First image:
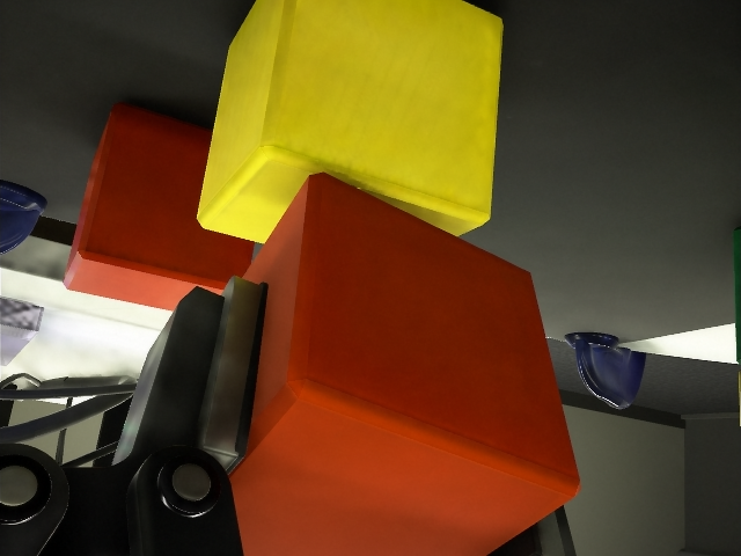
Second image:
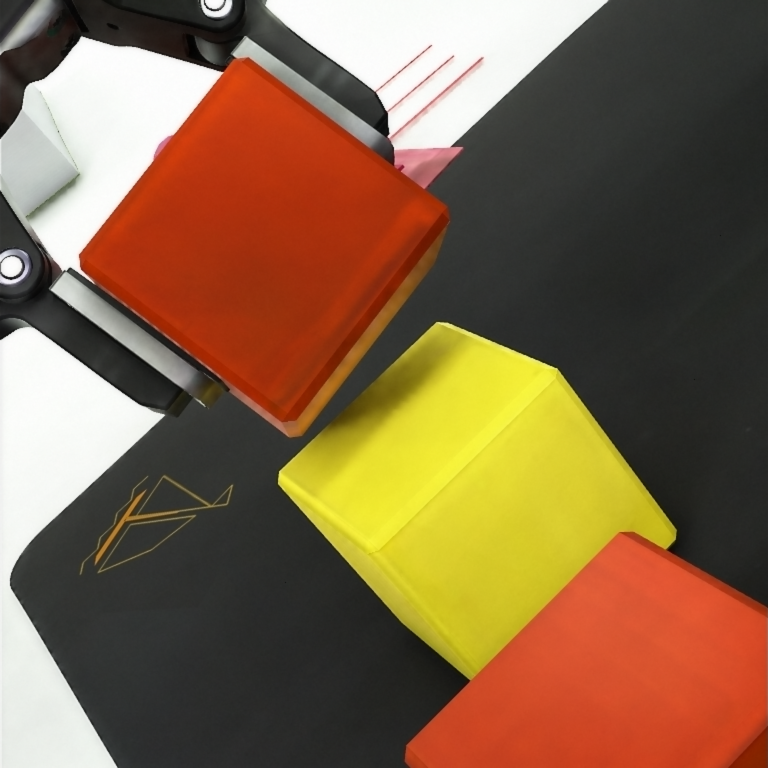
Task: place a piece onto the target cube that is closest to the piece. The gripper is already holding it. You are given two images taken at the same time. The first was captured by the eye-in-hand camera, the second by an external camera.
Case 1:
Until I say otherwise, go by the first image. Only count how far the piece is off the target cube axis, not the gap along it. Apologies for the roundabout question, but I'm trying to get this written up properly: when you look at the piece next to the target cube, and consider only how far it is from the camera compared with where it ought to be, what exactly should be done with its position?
Move it farther from the camera

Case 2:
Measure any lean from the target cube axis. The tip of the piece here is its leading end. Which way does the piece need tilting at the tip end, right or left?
Right

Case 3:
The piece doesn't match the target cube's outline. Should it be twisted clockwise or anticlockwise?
anticlockwise

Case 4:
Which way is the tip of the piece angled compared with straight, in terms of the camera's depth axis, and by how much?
Away from the camera, 31°

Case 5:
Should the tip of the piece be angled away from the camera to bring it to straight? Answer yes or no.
no

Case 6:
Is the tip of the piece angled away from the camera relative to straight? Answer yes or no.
yes

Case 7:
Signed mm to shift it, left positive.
9 mm
